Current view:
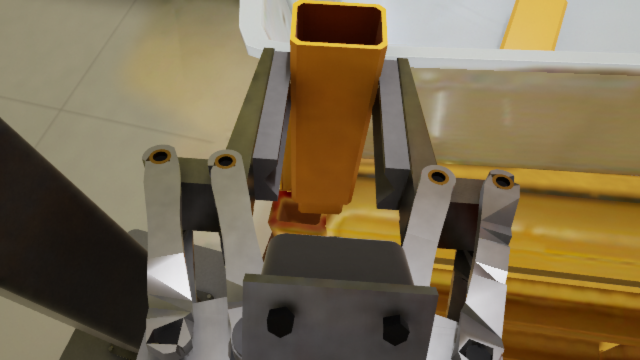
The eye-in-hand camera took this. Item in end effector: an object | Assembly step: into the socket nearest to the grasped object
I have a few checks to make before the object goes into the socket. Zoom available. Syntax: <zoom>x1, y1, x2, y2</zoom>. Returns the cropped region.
<zoom>230, 120, 360, 250</zoom>
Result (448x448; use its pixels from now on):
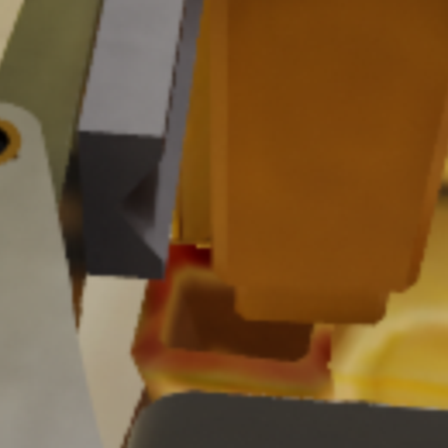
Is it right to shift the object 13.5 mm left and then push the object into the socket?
No. Tilt the object's upper end 7.6° left and 2.4° farther from the camera, pivoting on its lower end. Twist it 7.7° clockwise, as seen from its upper end. Then make that move, and push it straight in.
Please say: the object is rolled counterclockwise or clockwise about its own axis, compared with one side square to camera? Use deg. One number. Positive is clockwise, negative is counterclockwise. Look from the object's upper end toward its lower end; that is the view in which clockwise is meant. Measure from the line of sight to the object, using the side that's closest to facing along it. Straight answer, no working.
-3.9
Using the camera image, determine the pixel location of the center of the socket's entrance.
(240, 312)
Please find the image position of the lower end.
(311, 281)
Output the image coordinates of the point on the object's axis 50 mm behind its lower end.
(326, 133)
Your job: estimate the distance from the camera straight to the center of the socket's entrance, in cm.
29.7 cm
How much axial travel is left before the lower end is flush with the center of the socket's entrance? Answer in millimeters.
4.9 mm
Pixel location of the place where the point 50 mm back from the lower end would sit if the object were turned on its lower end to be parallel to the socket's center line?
(281, 131)
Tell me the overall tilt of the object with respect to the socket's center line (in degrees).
7.9°
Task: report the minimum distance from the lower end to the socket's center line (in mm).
13.5 mm
